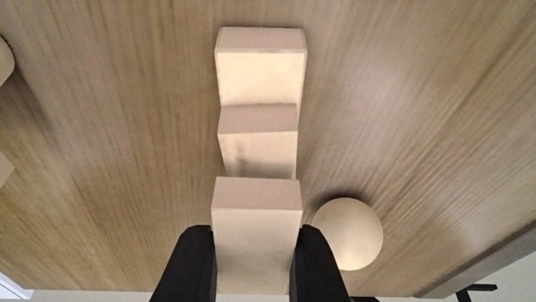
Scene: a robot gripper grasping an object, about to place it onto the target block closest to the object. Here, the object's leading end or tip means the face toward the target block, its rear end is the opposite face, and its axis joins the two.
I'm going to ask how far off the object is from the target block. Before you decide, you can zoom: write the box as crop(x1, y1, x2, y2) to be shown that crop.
crop(130, 40, 350, 260)
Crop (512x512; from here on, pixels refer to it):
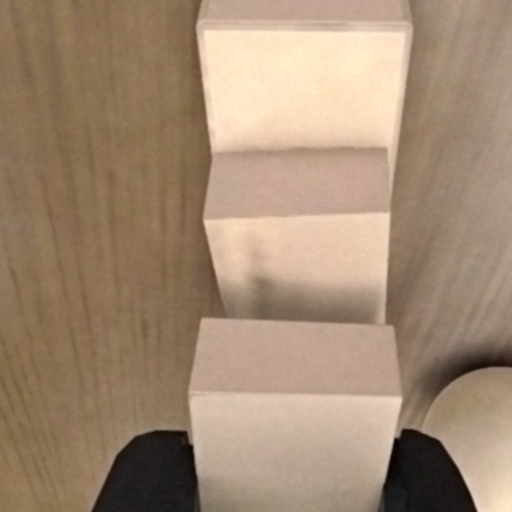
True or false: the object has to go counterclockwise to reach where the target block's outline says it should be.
True.
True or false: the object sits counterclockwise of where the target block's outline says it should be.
False.
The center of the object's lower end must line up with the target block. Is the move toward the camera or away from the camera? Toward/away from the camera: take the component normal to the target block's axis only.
Toward
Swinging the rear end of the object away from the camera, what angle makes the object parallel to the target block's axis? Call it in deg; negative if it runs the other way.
8
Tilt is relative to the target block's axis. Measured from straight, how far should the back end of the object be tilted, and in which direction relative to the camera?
8°, away from the camera
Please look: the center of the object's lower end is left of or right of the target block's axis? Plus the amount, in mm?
2.6 mm left
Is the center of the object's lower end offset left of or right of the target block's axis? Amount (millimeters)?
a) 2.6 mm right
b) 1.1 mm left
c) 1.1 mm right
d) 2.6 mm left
d
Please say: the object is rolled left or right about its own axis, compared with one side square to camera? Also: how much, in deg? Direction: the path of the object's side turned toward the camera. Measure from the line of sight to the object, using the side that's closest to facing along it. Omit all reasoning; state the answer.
1° right
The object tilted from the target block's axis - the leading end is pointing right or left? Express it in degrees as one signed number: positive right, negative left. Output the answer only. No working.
0
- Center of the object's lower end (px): [291, 438]
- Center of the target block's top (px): [306, 332]
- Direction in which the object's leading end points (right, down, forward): [-0.01, -0.66, 0.75]
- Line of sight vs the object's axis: 55°
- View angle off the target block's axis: 56°
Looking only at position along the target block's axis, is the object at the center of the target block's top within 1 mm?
No
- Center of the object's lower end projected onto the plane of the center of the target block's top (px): [292, 371]
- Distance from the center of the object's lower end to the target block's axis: 13.6 mm
